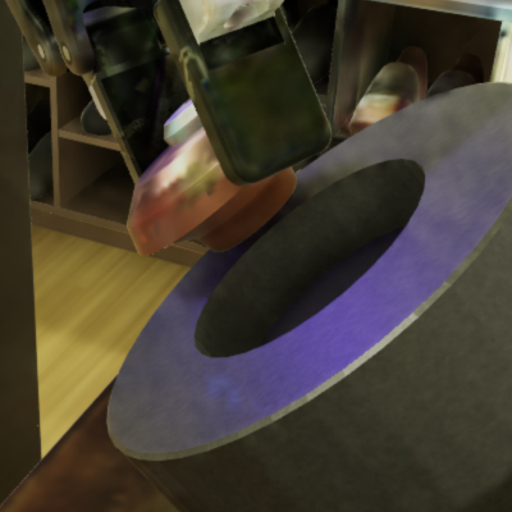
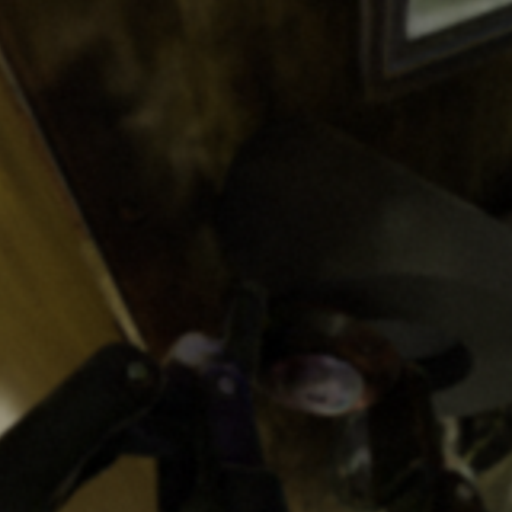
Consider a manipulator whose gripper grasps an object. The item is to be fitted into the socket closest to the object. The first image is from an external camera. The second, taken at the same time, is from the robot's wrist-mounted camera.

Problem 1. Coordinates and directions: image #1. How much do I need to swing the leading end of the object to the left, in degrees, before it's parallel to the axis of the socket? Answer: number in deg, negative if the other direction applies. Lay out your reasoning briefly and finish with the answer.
Leading end at [256, 216]
20 mm back along its center line: [195, 147]
If it were straight, that would be at [197, 146]
The difference has a component of 2.2 px to the left
At about 4.76 px/mm, that's 2.2 / 4.76 = 0.5 mm
Its tail end leans asin(0.5 / 20) = 1° that way, so its leading end points to the right
So: +1

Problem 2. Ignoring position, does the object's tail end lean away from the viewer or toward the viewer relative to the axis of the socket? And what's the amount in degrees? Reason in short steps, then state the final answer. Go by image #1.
If it were straight, the object would be seen about 74° from end-on
It's seen about 77° from end-on
Its tail end leans 77 - 74 = 3° away from the viewer, so its leading end points toward the viewer
So: Away, 3°

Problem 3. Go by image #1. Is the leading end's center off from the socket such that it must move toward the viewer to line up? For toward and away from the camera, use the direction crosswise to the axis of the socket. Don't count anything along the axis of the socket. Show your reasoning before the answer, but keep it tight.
Image #1: leading end at [256, 216], socket at [303, 254]
Image #2: leading end at [321, 323], socket at [388, 362]
Let g be the gap along the axis, d the offset away from image #1's camera, and s the offset to the right in image #1
s ≈ -2.3 mm
In image #1 it looks 12.7 mm out along the axis: 0.94 g + 0.33 d = 12.7
In image #2 it looks -10.2 mm out along the axis: 0.88 g - 0.39 d - 0.26 s = -10.2
Solving: g = 2.1 mm, d = 32.5 mm
So: Yes
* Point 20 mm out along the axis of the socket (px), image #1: [235, 173]
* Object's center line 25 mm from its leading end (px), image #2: [307, 398]
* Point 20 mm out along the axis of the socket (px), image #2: [385, 419]
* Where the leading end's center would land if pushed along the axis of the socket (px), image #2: [321, 317]
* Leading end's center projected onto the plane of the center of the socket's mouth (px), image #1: [262, 223]
